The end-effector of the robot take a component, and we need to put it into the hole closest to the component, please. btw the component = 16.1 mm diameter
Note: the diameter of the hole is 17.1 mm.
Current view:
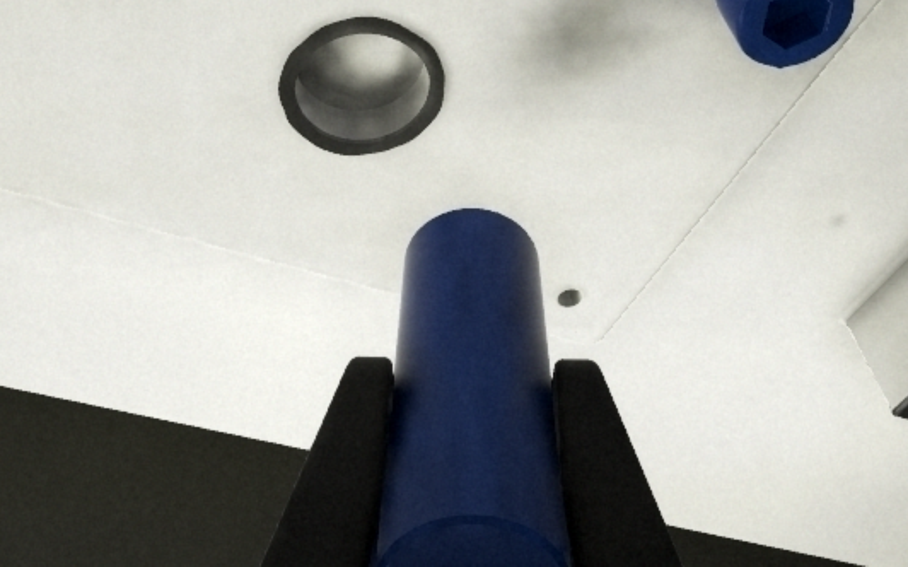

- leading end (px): [471, 264]
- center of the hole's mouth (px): [363, 90]
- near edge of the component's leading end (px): [465, 206]
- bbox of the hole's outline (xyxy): [295, 34, 430, 143]
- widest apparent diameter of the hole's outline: 135 px
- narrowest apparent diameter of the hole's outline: 110 px
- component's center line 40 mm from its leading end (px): [472, 508]
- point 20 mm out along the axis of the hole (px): [374, 194]
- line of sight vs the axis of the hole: 36°
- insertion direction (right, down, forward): [-0.10, -0.63, 0.77]
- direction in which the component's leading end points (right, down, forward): [0.04, -0.46, 0.89]
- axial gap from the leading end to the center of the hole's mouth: 20.6 mm
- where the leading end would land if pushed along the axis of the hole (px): [450, 156]

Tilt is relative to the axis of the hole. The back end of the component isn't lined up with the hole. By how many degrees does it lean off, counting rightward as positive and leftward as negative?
-6°

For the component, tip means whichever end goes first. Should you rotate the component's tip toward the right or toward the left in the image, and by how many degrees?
Toward the left, 6°

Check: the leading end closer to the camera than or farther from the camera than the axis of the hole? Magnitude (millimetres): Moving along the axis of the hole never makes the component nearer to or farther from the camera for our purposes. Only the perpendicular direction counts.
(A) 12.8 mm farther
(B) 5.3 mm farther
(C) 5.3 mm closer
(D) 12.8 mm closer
A

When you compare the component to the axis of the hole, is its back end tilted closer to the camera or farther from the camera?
closer

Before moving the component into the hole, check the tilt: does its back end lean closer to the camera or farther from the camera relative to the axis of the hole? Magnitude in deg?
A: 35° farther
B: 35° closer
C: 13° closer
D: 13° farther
C

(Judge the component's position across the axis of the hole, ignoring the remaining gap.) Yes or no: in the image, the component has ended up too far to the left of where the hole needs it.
No

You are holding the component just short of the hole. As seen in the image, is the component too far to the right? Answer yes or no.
Yes
